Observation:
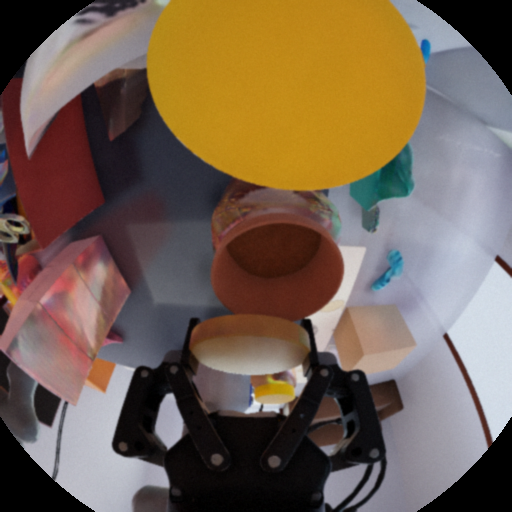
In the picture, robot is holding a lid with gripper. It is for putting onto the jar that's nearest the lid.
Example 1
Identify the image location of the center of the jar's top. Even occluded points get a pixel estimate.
(278, 282)
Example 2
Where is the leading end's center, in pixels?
(250, 344)
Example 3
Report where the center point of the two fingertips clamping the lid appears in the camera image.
(250, 318)
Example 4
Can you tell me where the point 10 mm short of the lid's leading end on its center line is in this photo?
(249, 357)
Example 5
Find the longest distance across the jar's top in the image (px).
134
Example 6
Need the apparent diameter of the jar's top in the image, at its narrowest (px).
103
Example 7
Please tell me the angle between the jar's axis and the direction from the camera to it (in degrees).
42
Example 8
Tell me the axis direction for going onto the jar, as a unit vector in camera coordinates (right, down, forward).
[0.01, -0.56, 0.83]
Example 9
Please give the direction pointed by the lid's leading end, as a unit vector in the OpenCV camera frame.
[0.01, -0.67, 0.74]
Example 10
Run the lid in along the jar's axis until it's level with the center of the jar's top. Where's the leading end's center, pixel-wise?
(250, 333)
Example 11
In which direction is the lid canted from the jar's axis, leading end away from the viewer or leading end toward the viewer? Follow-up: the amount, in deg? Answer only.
8° toward
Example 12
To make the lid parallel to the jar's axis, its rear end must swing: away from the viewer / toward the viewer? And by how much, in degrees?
8° toward
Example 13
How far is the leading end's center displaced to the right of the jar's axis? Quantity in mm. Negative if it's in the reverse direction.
-17.7
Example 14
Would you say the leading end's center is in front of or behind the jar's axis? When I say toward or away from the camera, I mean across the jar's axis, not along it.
behind
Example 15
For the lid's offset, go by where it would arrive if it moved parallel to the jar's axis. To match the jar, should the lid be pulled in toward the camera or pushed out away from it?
Pulled in
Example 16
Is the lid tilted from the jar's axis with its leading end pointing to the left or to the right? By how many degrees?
0°
